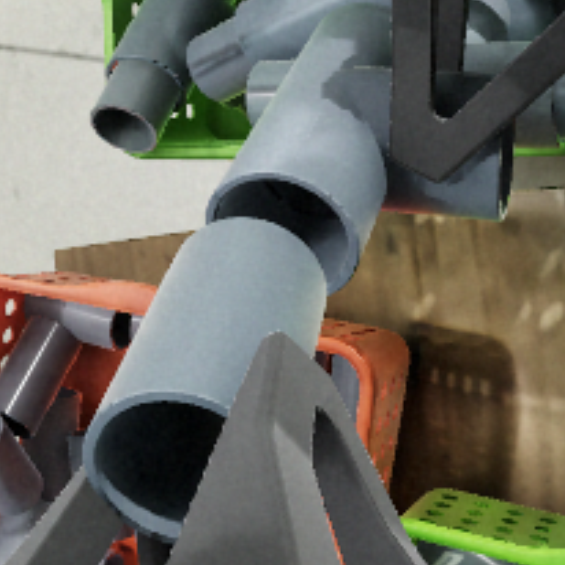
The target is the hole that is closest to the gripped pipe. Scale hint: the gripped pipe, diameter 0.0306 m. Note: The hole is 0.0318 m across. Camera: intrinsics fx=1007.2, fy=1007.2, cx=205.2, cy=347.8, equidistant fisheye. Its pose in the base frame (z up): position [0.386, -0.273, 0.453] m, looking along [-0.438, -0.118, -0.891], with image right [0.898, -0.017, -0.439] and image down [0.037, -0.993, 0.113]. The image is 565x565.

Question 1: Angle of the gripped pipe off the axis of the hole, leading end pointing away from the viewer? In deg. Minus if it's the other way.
+13.5
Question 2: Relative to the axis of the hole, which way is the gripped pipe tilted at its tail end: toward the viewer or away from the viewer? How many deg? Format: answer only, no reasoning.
toward, 13.5°
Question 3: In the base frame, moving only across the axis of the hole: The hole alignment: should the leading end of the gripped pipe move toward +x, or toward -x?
-x
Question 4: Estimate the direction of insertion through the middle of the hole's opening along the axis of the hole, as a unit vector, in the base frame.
[0.00, 0.58, -0.82]
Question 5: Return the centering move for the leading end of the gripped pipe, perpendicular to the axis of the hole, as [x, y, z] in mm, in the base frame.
[-8.9, -12.6, -8.9]
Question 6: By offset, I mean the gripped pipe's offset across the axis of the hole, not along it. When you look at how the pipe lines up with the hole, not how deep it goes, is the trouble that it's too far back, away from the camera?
No
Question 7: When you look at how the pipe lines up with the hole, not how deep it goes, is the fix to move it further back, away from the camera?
Yes
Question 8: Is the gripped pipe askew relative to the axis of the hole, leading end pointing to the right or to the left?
left
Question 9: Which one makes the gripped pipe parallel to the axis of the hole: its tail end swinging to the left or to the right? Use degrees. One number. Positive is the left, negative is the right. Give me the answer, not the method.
+3.8
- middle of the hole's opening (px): [280, 239]
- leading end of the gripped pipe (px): [248, 288]
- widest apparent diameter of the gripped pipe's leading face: 158 px
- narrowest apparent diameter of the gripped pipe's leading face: 134 px
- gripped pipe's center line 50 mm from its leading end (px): [190, 448]
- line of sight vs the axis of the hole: 41.3°
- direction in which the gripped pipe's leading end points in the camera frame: [0.21, -0.54, 0.82]
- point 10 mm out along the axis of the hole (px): [267, 265]
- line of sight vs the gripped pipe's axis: 31.3°
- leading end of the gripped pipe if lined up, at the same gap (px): [226, 346]
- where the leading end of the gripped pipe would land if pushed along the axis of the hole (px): [302, 182]
